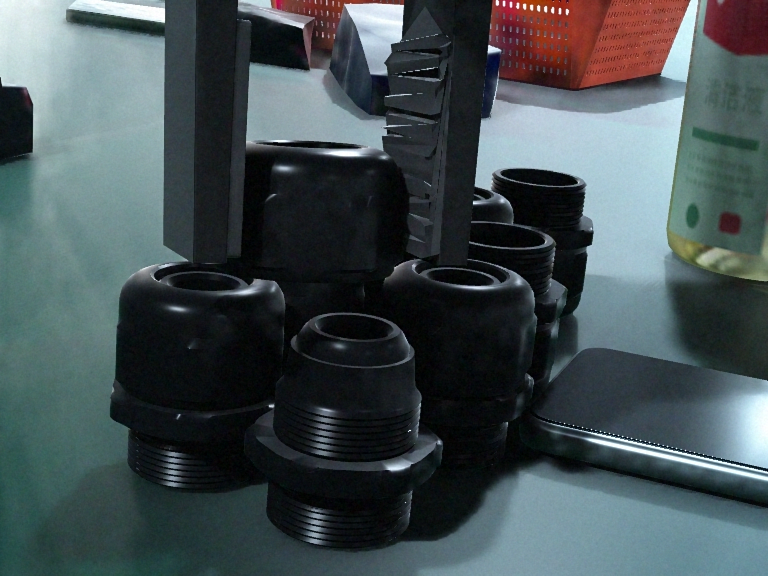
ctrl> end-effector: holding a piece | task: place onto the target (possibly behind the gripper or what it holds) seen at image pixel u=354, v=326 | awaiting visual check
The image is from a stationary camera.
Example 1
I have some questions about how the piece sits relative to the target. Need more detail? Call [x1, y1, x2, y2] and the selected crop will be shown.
[60, 90, 460, 490]
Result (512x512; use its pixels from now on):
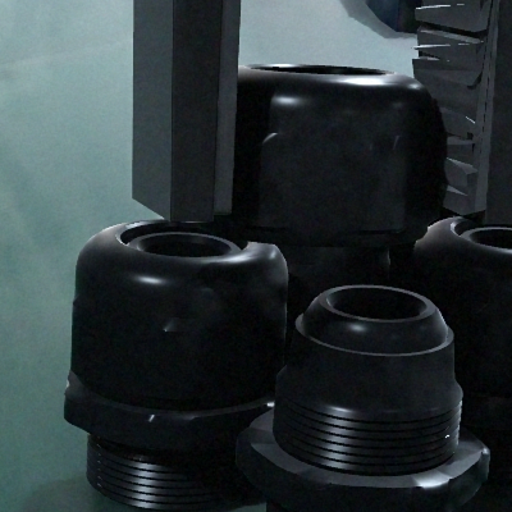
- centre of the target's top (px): [376, 302]
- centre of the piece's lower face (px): [312, 229]
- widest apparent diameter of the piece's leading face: 230 px
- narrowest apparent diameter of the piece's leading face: 34 px
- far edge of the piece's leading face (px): [316, 213]
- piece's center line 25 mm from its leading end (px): [319, 78]
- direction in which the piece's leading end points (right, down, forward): [-0.05, 0.99, 0.16]
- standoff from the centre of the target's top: 0.0131 m
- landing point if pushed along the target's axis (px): [307, 304]
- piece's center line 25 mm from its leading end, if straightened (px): [324, 81]
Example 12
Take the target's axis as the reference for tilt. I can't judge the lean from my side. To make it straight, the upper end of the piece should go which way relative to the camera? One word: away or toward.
toward
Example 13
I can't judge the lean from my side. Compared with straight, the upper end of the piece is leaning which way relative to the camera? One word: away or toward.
away
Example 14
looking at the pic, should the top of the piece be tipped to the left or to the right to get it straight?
right
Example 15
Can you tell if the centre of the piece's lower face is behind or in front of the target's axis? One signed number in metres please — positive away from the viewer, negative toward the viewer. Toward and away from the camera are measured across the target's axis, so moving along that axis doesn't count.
-0.0036
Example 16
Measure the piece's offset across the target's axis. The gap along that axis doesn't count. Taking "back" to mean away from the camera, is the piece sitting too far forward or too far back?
too far forward
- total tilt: 7.3°
